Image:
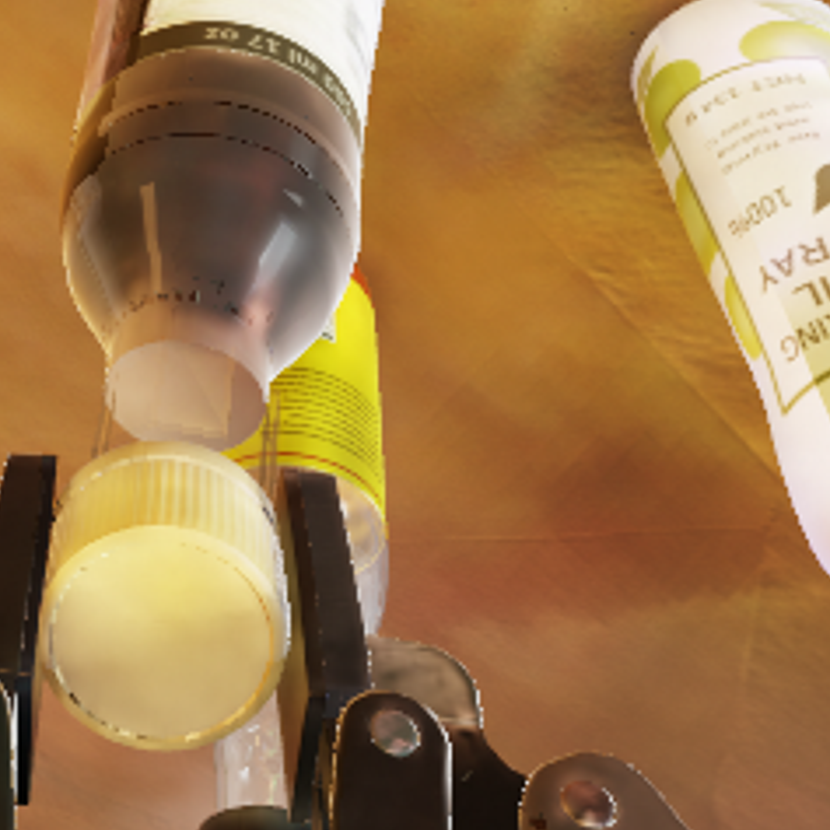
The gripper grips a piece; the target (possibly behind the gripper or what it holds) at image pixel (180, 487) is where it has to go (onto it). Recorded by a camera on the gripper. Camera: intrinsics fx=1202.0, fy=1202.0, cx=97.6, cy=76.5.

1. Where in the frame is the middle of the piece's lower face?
(163, 549)

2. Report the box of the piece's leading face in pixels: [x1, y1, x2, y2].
[47, 439, 281, 654]

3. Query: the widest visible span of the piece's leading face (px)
235

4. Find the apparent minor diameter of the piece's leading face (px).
213

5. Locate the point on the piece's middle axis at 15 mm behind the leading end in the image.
(161, 618)

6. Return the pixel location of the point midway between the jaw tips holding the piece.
(163, 510)

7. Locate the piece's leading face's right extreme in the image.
(283, 564)

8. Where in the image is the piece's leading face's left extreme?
(43, 533)

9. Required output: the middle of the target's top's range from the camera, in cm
18.3 cm

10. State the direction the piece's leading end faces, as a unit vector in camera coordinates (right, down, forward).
[0.06, -0.21, 0.98]

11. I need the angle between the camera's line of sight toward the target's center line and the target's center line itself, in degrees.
52

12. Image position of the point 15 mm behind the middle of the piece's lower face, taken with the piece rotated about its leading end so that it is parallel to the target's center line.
(150, 649)

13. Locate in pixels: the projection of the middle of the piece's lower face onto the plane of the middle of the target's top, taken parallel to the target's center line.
(169, 500)

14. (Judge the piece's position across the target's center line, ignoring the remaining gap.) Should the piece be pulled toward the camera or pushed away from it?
pulled

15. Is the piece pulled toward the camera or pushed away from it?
pushed

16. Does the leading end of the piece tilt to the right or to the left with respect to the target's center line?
Left

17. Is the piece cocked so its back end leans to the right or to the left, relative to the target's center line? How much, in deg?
4° right

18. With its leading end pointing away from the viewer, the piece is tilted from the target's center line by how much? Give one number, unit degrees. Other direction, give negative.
+21

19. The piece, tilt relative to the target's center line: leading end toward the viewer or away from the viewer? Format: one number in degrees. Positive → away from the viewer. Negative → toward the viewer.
+21
